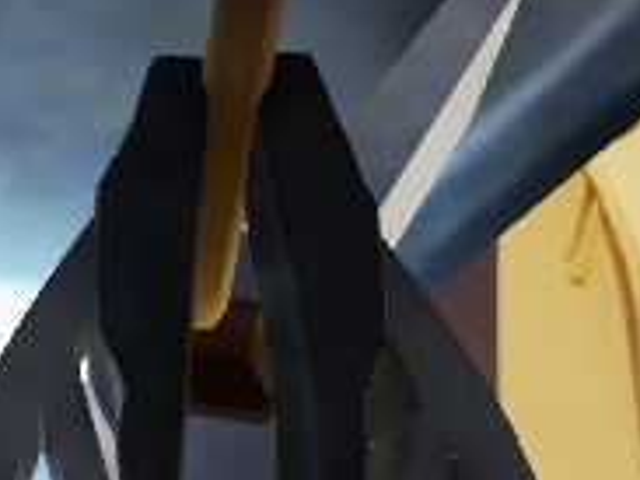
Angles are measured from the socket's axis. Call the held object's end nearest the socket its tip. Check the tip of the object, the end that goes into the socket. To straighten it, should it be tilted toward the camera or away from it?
Away from it
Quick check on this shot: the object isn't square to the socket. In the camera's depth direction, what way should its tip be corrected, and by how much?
Away from the camera, 7°
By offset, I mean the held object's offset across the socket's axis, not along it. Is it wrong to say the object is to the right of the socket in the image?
Yes
